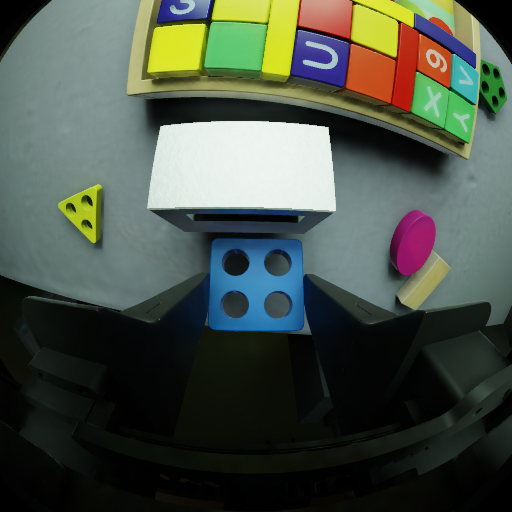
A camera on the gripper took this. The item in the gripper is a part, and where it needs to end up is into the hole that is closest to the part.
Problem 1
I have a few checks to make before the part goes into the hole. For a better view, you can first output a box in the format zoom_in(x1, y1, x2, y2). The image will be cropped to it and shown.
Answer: zoom_in(140, 140, 380, 380)
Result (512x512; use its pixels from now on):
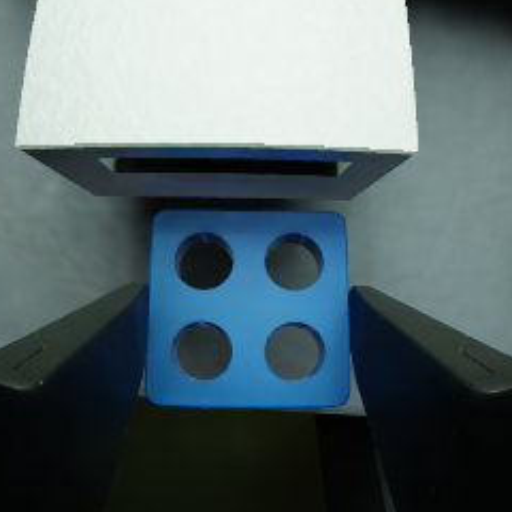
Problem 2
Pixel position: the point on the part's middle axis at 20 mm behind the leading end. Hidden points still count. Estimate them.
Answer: x=248, y=299
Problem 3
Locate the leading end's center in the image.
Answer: x=249, y=214
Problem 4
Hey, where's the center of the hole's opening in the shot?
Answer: x=224, y=166
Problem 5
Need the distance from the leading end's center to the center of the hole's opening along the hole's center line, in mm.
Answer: 7.6
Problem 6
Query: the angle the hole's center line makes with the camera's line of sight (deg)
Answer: 77
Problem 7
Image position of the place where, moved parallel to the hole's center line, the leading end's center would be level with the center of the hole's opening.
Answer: x=249, y=183
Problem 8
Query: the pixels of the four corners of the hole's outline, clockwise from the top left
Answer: x=97, y=158, x=352, y=162, x=338, y=176, x=113, y=172
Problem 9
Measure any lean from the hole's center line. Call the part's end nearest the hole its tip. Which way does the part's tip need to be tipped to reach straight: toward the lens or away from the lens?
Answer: Toward the lens, by 10°.
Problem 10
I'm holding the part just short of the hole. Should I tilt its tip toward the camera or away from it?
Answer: Toward the camera.
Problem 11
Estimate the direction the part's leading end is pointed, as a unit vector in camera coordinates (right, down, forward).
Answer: [0.01, -0.97, 0.24]
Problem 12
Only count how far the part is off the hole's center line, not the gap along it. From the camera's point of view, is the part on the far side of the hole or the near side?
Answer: The far side
